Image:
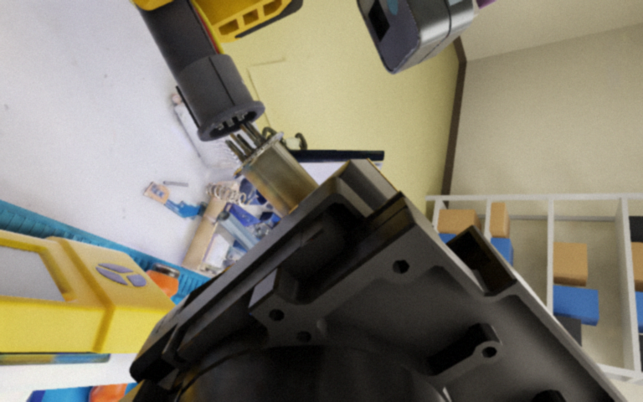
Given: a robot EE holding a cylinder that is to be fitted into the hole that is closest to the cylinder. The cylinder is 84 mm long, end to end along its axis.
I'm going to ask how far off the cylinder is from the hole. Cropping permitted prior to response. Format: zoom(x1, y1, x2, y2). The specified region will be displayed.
zoom(140, 70, 330, 260)
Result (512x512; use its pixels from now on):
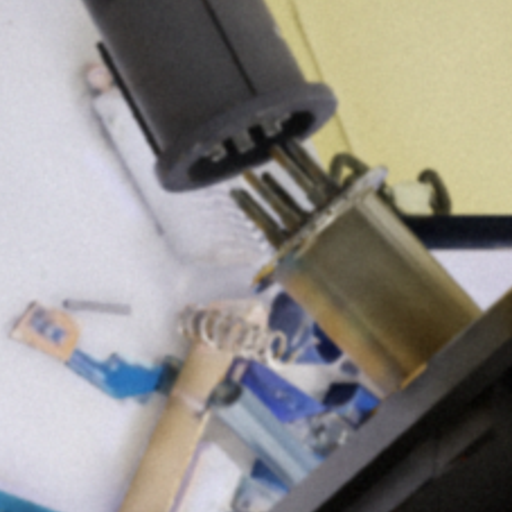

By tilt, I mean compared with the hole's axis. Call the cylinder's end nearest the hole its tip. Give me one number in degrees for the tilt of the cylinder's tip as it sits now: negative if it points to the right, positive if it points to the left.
+16°

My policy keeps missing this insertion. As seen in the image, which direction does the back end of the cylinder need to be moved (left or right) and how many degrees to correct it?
Left, 16 degrees
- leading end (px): (260, 166)
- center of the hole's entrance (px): (251, 146)
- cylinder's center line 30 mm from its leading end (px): (392, 308)
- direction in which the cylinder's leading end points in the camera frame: [-0.67, -0.73, -0.12]
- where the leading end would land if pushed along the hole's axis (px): (252, 150)
